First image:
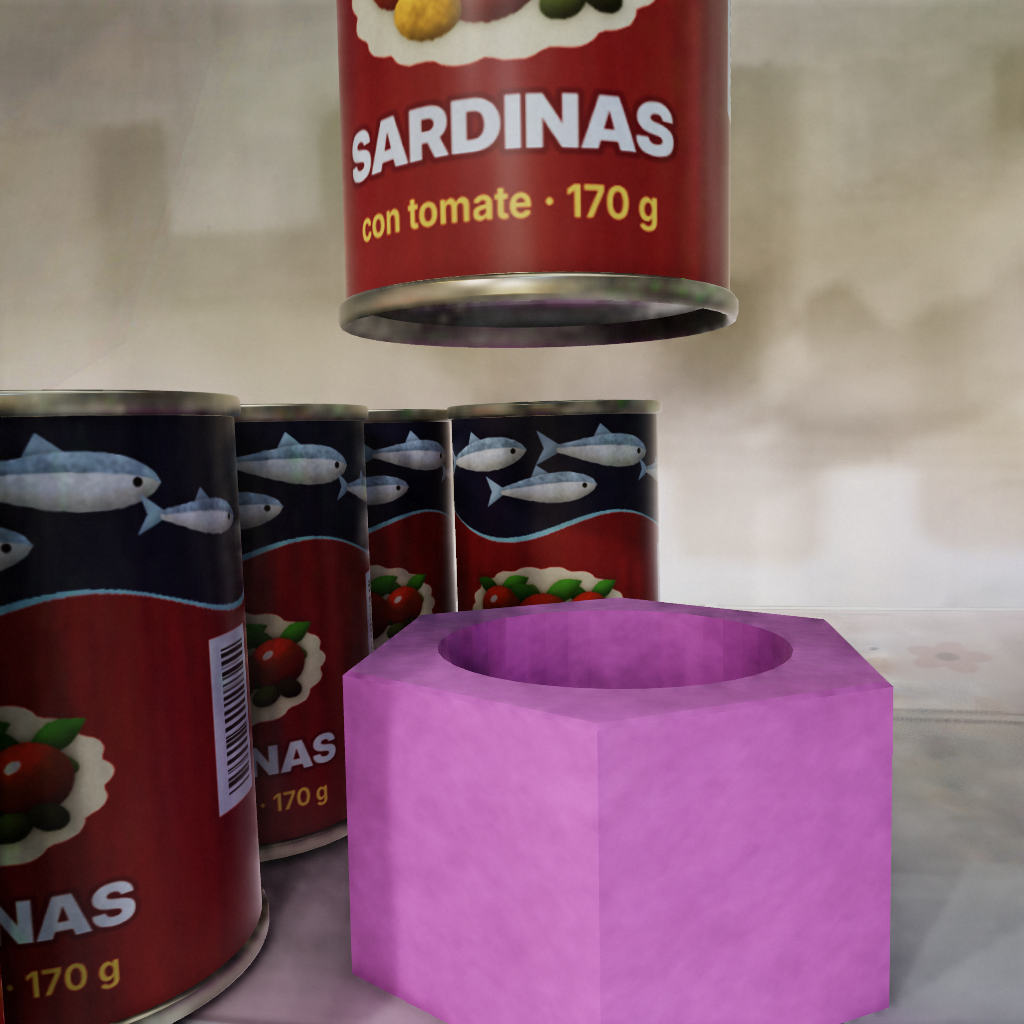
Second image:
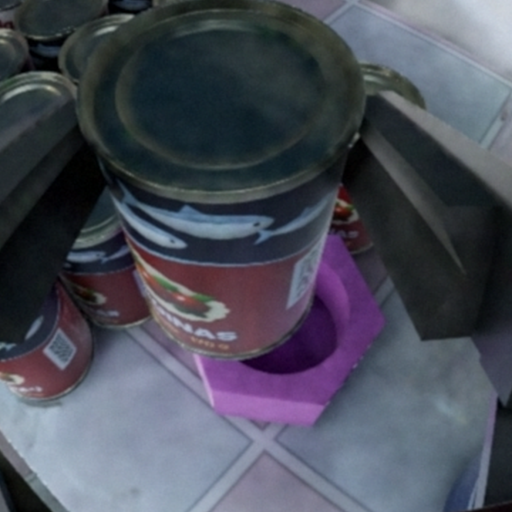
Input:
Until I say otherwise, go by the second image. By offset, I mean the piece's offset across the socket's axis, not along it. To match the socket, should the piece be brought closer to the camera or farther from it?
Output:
Farther

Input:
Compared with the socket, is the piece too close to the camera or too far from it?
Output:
Too close

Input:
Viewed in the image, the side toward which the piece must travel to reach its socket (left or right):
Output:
Right

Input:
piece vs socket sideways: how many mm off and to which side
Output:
19 mm, left
